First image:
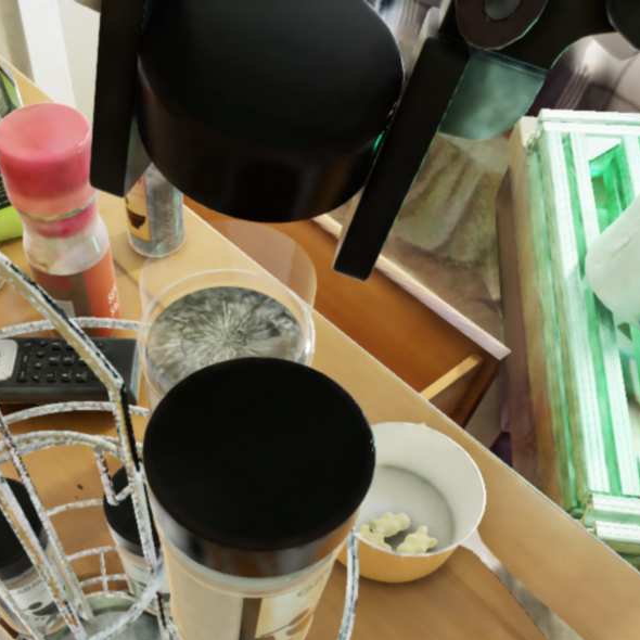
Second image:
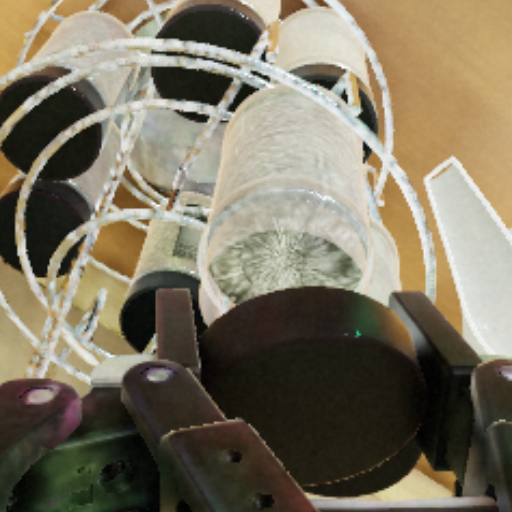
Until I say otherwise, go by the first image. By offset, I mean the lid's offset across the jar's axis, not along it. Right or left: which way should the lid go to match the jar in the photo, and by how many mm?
Left, 4.9 mm

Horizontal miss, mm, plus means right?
4.9 mm

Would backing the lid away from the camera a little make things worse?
Yes

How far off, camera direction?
4.8 mm too far from the camera.

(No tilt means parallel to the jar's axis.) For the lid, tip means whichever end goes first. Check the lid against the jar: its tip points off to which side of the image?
Left

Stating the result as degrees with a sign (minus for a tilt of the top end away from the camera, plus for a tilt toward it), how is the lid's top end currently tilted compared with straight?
+8.4°

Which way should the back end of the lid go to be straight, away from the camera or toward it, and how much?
Away from the camera, 8.4 degrees.

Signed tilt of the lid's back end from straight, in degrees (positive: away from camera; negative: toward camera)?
-8.4°
